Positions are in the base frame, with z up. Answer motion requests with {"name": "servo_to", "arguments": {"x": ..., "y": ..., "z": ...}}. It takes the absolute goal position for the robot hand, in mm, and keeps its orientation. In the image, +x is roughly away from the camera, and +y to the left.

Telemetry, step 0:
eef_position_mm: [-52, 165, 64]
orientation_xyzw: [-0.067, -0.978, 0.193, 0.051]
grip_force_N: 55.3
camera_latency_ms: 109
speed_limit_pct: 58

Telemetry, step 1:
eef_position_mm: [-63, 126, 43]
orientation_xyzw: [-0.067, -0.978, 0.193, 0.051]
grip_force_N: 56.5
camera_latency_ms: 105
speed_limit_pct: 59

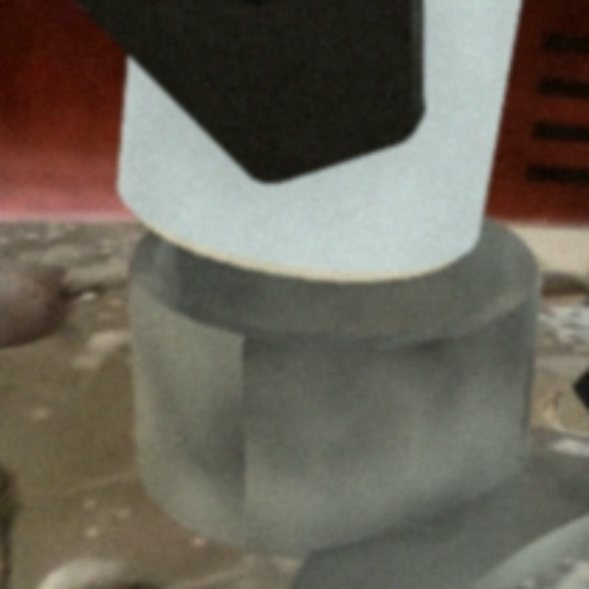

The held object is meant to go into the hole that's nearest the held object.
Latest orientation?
[-0.067, -0.978, 0.193, 0.051]
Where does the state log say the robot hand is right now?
[-63, 126, 43]
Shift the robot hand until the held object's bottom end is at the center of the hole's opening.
{"name": "servo_to", "arguments": {"x": -63, "y": 122, "z": 39}}
